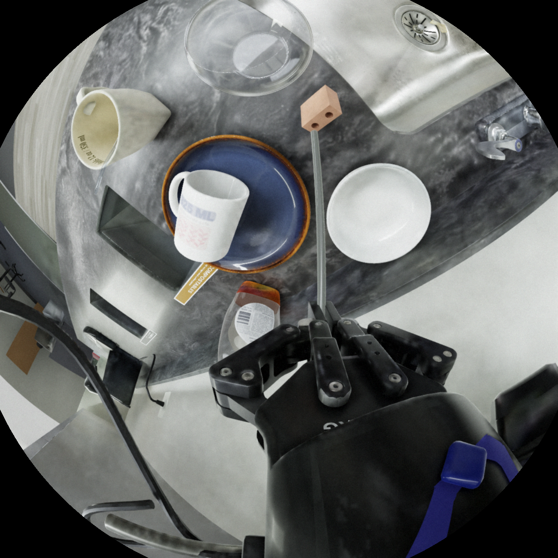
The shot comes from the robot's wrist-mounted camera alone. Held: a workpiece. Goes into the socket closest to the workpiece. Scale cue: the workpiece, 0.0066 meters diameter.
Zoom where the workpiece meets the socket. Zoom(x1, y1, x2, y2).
zoom(250, 70, 350, 170)
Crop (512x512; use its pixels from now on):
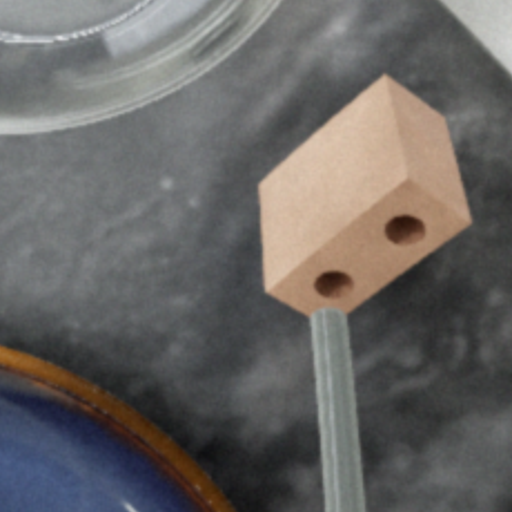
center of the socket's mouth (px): [334, 285]
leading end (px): [328, 318]
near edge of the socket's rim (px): [332, 271]
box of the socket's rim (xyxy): [314, 271, 354, 298]
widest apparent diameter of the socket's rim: 40 px
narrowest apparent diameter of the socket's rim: 28 px
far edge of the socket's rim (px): [335, 298]
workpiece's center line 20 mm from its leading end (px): [336, 399]
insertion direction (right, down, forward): [0.03, -0.99, 0.13]
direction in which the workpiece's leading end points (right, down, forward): [0.00, -1.00, 0.02]
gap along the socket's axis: 3 mm

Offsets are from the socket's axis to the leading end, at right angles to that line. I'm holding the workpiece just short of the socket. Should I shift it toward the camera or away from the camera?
I should shift it toward the camera.

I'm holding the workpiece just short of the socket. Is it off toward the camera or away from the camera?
It's off away from the camera.

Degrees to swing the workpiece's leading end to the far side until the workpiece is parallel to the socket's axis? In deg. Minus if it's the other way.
6
